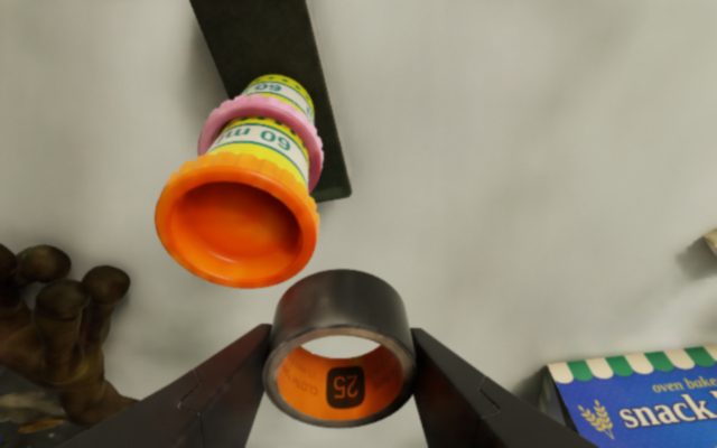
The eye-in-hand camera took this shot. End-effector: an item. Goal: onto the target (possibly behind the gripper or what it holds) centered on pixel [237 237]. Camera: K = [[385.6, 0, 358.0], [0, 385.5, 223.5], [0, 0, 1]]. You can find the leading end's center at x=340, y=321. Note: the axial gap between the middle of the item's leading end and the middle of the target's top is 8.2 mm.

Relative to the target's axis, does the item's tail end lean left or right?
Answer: left
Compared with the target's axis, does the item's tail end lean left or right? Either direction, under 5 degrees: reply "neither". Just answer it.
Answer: neither
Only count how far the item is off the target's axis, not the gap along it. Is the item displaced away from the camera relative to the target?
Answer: Yes
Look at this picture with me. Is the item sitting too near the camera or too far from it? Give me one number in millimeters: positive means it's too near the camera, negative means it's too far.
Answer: -25.8 mm
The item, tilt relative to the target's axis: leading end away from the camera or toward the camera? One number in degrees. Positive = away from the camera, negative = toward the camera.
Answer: +8.9
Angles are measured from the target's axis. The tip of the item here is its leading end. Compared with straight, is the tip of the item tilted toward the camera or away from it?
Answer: The tip is tilted 8.9° away from the camera.
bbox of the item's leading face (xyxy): [274, 268, 406, 365]
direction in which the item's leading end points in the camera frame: [-0.02, -0.49, 0.87]
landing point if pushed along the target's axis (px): x=340, y=303
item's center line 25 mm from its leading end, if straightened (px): x=340, y=388
